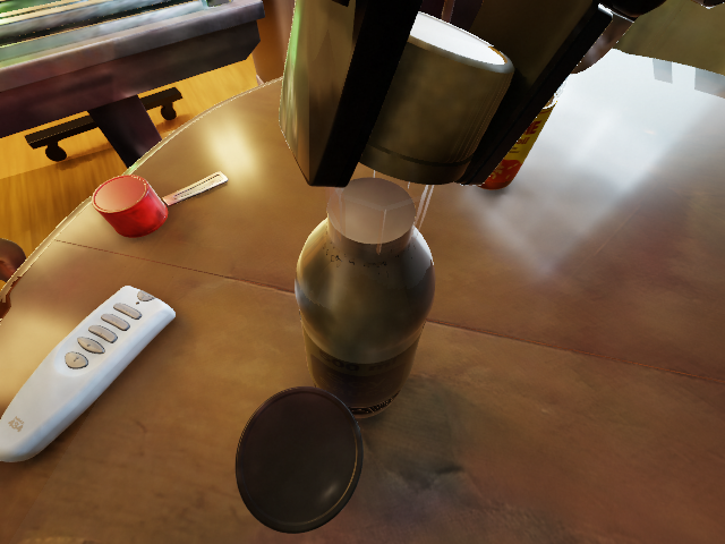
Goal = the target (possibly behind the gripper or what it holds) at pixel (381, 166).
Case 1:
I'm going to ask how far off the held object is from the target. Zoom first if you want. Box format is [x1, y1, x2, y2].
[240, 0, 540, 300]
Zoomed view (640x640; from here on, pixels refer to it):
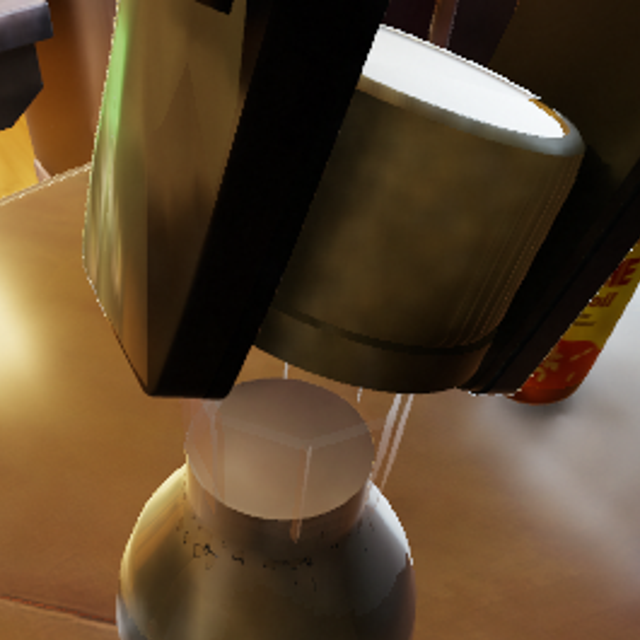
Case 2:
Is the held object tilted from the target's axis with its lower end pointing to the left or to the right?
left
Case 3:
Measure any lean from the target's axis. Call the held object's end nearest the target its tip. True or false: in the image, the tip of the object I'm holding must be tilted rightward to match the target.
True
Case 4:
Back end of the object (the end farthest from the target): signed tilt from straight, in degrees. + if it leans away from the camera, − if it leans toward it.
13°
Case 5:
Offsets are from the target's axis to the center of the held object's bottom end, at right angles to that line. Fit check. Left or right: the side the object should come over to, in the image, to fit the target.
Left
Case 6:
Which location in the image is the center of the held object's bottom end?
[330, 296]
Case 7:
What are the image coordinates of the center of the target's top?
[301, 355]
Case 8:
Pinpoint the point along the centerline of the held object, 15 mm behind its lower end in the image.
[390, 133]
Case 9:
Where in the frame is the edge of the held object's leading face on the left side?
[171, 241]
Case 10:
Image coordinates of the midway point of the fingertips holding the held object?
[306, 337]
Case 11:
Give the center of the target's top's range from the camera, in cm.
8.2 cm
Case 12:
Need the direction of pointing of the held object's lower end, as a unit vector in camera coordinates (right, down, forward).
[-0.28, 0.65, 0.70]
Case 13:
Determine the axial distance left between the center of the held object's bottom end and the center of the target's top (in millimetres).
8.3
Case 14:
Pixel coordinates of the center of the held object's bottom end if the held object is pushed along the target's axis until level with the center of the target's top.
[321, 359]
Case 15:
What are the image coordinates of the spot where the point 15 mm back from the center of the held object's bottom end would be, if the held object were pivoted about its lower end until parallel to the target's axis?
[352, 140]
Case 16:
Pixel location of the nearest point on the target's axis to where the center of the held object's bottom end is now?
[308, 291]
